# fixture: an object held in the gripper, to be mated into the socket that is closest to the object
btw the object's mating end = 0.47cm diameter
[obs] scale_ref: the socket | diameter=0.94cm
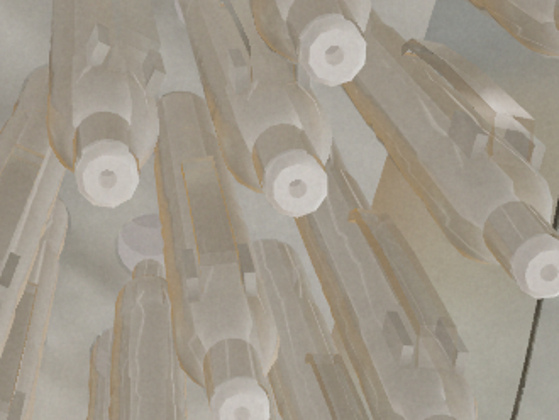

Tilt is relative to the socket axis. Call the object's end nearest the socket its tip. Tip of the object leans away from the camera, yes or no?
Yes
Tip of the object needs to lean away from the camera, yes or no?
No
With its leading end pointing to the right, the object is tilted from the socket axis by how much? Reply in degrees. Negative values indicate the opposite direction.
-0.3
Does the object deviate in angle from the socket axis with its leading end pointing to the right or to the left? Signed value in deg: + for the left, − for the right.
0.3
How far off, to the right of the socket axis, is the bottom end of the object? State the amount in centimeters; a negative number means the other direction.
-0.02
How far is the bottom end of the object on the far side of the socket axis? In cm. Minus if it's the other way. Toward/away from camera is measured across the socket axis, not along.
0.34
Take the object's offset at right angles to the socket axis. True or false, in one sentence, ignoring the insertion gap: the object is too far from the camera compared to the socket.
True, it is too far from the camera.
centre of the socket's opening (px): (151, 247)
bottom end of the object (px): (149, 269)
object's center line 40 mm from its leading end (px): (148, 384)
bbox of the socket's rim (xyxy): [117, 215, 184, 278]
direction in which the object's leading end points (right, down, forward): [-0.01, -0.45, 0.90]
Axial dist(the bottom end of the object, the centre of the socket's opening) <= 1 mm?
yes
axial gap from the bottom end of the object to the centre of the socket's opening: 0.02 cm
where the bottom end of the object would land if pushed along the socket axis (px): (149, 269)
